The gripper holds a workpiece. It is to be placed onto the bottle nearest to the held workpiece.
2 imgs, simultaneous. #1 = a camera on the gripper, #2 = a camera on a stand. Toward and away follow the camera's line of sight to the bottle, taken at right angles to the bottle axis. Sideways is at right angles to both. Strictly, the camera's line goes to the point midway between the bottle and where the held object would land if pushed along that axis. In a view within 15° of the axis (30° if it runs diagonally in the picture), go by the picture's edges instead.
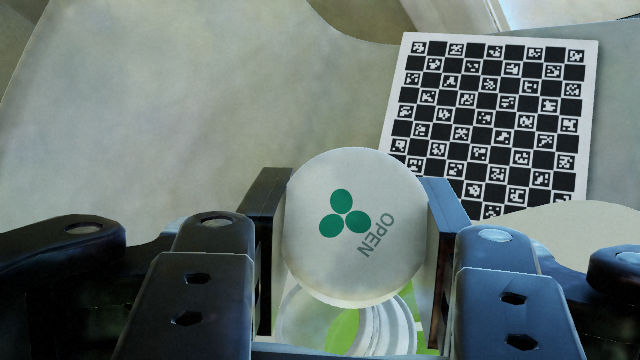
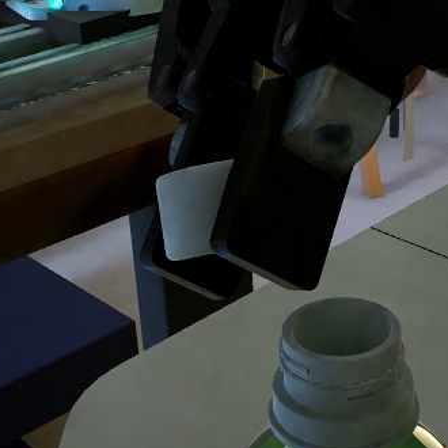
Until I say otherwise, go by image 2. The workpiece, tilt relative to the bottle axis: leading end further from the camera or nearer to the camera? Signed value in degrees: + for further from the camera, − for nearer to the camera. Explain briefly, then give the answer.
If it were straight, the workpiece would be seen about 62° from end-on
It's seen about 91° from end-on
Its rear end leans 91 - 62 = 29° further from the camera, so its leading end points nearer to the camera
Answer: -29
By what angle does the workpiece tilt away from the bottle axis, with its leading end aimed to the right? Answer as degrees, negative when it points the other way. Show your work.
Leading end at (240, 249)
10 mm back along its center line: (232, 201)
If it were straight, that would be at (237, 205)
The difference has a component of 5.9 px to the left
At about 4.92 px/mm, that's 5.9 / 4.92 = 1.2 mm
Its rear end leans asin(1.2 / 10) = 7° that way, so its leading end points to the right
Answer: 7
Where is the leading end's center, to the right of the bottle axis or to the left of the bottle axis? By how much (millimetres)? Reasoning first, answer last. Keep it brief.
Leading end at (240, 249), bottle at (341, 327)
Gap along the axis ≈ 16.6 mm
Pushed straight on, it lands at (245, 318)
Its miss has a component of 95.7 px to the left
Scale that way ≈ 4.78 px/mm
Offset = 95.7 / 4.78 = 20.0 mm
Answer: Left, 20.0 mm
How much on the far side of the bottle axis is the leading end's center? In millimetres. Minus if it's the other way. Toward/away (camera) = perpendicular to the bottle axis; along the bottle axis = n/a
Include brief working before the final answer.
Image 2: leading end at (240, 249), bottle at (341, 327)
Image 1: leading end at (352, 237), bottle at (318, 322)
Let g be the gap along the axis, d the offset away from image 2's camera, and s the offset to the right in image 2
s ≈ -20.0 mm
In image 2 it looks 16.4 mm out along the axis: 0.84 g + 0.54 d + 0.03 s = 16.4
In image 1 it looks 1.8 mm out along the axis: 0.54 g - 0.83 d + 0.14 s = 1.8
Solving: g = 16.8 mm, d = 5.4 mm
Answer: 5.4
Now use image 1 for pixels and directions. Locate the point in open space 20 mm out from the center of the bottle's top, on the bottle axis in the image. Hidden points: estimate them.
(273, 297)
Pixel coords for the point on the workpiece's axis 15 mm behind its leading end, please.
(354, 222)
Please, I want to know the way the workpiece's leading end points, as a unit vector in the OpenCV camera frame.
[0.03, 0.28, 0.96]
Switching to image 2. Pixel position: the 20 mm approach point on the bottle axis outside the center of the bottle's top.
(338, 242)
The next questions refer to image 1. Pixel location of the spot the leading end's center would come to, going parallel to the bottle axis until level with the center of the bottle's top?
(383, 263)
